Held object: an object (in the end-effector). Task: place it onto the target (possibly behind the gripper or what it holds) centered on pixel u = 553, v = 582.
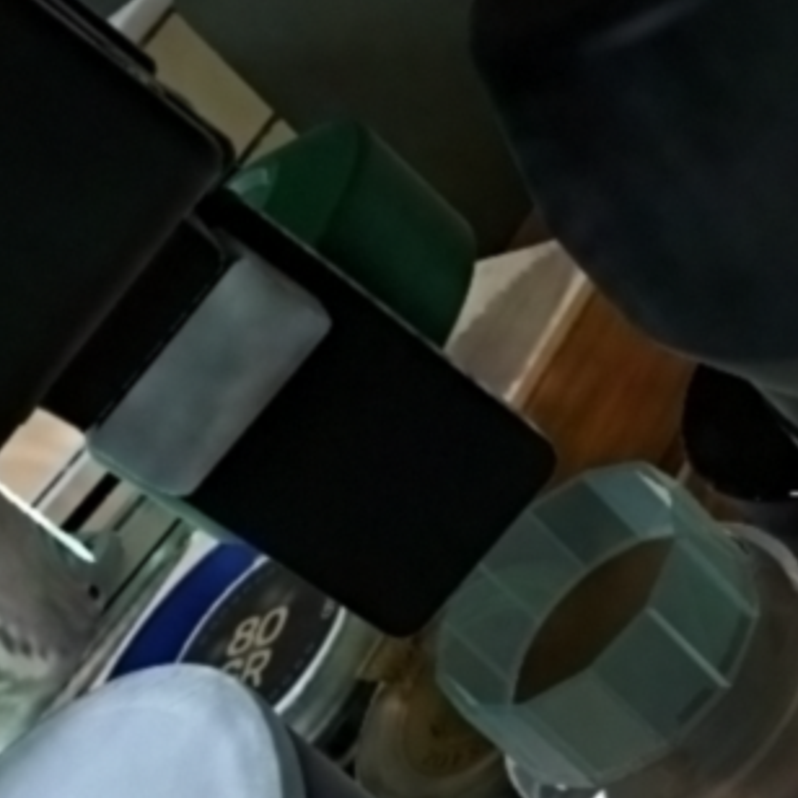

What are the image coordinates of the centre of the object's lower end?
(335, 375)
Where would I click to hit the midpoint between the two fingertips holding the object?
(418, 450)
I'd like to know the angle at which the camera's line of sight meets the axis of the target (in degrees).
58.3
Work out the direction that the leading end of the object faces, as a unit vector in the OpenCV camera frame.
[0.72, 0.58, 0.37]
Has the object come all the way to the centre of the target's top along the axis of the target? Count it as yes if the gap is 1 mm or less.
No
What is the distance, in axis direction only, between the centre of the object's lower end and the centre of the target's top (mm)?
35.0
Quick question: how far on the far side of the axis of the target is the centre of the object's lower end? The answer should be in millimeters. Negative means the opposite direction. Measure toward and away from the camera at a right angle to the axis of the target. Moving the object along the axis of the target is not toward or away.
-0.6
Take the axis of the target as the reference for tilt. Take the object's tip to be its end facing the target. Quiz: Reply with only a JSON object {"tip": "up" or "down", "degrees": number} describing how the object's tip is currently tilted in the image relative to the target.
{"tip": "up", "degrees": 5.3}
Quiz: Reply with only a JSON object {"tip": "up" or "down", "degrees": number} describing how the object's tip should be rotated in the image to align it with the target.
{"tip": "down", "degrees": 5.3}
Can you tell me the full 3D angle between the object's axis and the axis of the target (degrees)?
5.3
